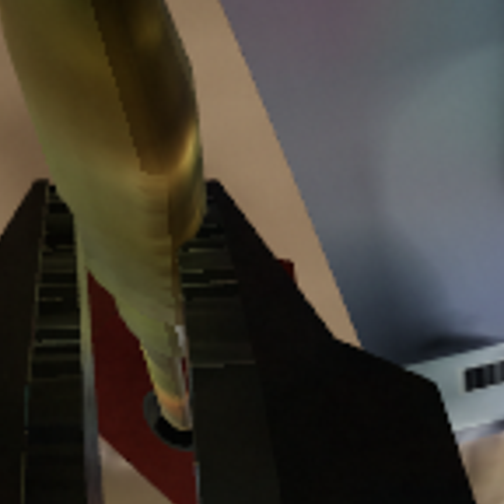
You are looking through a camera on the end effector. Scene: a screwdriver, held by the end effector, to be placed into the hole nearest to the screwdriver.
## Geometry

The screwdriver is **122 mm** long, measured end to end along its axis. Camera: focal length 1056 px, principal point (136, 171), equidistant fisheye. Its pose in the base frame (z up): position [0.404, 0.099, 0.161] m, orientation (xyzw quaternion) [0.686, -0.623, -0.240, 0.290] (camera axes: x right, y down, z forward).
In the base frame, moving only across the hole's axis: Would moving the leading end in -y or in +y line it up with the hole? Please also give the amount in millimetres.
0.3 mm +y
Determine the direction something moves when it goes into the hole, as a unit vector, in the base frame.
[-0.88, -0.17, -0.45]
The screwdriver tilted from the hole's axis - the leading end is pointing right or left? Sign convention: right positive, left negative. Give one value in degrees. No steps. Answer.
1
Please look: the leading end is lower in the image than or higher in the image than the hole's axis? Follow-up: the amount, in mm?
0.4 mm higher
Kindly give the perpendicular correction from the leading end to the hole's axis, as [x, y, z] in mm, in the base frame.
[-0.2, 0.3, 0.3]
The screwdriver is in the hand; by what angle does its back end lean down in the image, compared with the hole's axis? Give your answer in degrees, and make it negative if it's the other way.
-6
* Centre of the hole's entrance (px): (174, 418)
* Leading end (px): (176, 414)
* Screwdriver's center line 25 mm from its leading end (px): (169, 376)
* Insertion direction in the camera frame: [0.06, 0.33, 0.94]
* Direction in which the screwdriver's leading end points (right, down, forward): [0.08, 0.42, 0.90]
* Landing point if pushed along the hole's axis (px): (176, 415)
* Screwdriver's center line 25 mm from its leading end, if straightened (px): (173, 394)
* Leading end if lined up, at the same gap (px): (174, 416)
